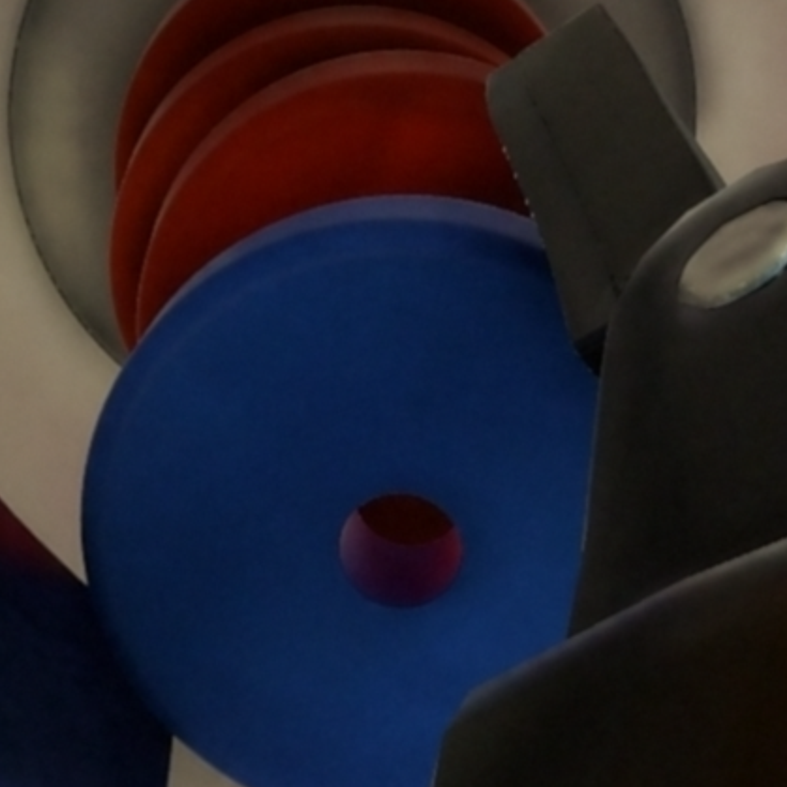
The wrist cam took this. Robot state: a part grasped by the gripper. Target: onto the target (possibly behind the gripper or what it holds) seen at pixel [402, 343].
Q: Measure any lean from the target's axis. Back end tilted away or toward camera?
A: toward

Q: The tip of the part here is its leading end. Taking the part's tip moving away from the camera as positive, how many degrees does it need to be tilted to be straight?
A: -6°

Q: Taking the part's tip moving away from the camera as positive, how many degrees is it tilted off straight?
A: 6°

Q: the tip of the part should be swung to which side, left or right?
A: left

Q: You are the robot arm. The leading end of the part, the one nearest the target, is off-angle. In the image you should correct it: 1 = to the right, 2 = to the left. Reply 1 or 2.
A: 2

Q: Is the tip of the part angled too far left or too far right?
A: Too far right

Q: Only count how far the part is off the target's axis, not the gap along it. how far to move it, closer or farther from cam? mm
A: closer, 2.2 mm

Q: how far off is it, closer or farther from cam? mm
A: farther, 2.2 mm
